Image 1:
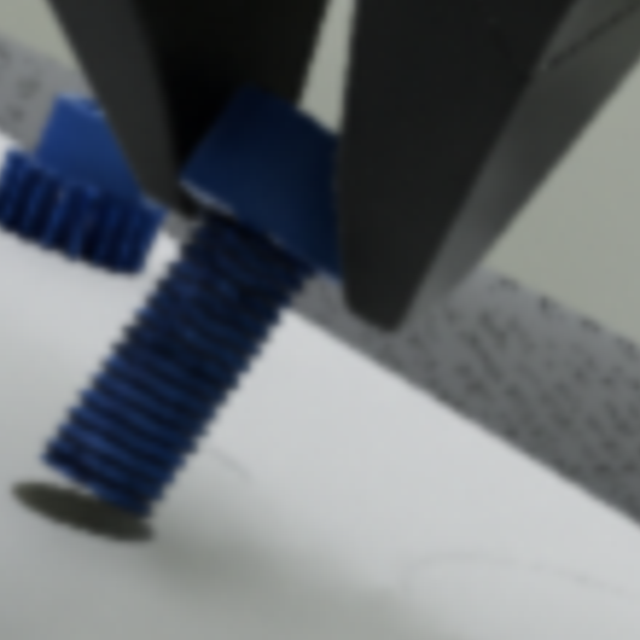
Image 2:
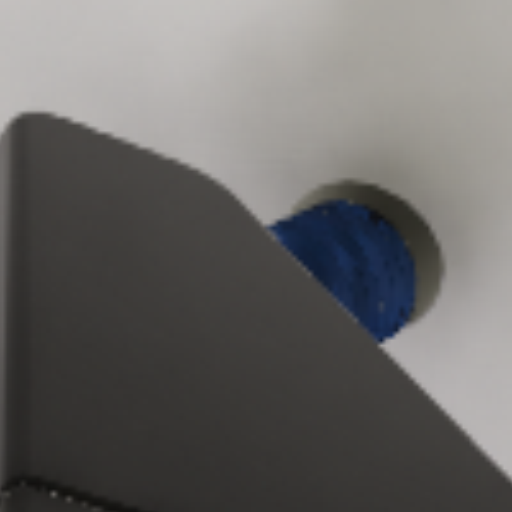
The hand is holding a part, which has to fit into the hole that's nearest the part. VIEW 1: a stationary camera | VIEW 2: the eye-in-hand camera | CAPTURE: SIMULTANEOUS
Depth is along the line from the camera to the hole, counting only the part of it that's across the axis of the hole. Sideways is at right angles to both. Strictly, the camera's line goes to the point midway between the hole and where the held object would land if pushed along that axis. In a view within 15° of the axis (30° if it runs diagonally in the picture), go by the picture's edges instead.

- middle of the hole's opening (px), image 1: [85, 510]
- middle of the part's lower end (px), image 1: [93, 487]
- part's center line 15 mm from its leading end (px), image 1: [222, 298]
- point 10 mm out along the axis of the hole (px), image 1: [140, 372]
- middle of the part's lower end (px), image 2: [349, 273]
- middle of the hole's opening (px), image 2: [361, 258]
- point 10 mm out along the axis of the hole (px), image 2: [287, 350]
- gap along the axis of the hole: 2 mm
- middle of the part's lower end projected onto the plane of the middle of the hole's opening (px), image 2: [360, 258]
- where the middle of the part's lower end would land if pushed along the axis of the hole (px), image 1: [84, 510]
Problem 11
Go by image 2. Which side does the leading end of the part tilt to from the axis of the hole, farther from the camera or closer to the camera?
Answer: farther
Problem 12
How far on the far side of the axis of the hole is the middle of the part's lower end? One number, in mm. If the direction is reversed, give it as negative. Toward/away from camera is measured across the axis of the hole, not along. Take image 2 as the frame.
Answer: 0
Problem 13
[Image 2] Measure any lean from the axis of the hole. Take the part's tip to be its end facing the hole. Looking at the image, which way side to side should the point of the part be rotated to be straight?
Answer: Left
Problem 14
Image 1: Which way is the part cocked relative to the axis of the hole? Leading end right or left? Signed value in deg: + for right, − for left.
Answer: -12
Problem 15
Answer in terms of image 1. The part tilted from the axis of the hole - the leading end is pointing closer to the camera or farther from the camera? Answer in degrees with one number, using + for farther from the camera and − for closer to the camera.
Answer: -10
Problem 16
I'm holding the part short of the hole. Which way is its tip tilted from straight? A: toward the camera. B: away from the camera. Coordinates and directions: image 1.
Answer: A
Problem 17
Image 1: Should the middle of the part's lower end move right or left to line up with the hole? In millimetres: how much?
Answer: 0 mm
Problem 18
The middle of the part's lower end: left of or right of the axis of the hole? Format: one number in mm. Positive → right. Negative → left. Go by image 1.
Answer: 0
